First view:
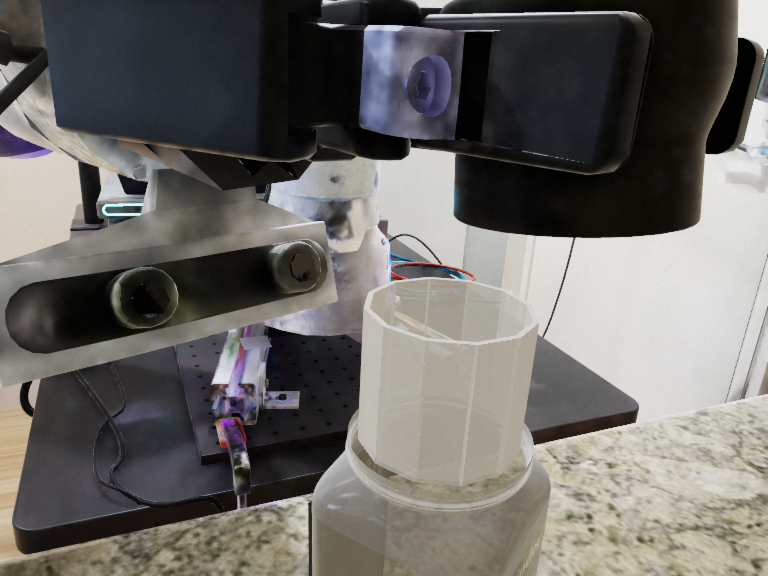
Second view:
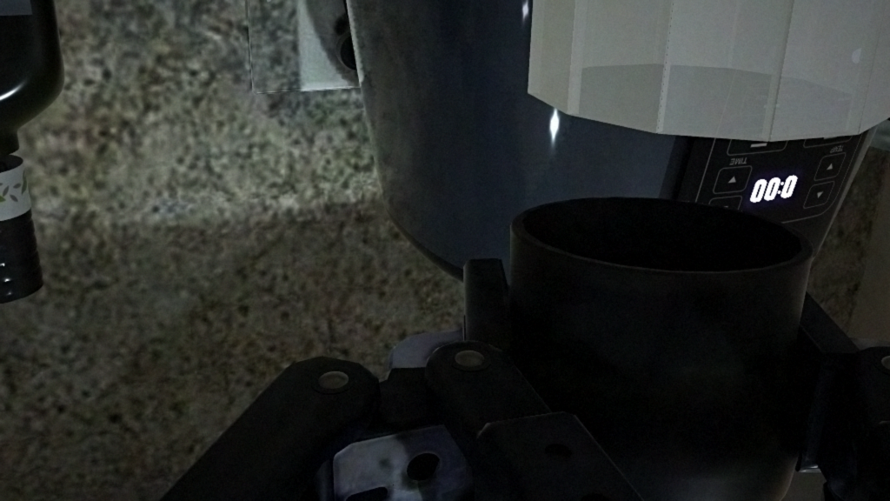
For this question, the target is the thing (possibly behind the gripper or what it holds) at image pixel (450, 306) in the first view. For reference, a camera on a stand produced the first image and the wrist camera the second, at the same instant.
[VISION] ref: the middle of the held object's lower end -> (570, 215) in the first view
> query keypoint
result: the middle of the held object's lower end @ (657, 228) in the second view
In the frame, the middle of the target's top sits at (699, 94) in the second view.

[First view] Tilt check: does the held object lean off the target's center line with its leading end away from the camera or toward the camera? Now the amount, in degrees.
Toward, 3.3°

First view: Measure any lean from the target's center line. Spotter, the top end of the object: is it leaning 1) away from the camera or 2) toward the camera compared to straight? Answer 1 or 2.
1

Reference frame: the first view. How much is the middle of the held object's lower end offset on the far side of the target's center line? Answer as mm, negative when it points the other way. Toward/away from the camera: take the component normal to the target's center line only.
-10.8

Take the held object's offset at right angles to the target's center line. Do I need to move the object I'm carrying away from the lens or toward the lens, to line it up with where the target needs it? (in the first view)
I need to move it away from the lens.

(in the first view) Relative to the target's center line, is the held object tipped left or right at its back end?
Left

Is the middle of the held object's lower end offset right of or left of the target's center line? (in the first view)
Right
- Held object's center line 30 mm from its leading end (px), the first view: (581, 55)
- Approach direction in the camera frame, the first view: [-0.05, 0.94, 0.35]
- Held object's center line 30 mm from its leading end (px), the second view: (641, 398)
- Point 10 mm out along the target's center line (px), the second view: (688, 173)
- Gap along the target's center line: 27.0 mm
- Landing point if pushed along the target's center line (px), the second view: (679, 57)
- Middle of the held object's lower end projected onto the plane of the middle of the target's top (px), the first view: (550, 338)

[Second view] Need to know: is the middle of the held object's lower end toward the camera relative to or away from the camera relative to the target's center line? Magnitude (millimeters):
Away, 25.2 mm

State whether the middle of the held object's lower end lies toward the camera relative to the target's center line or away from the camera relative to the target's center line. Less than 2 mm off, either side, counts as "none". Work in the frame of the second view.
Away
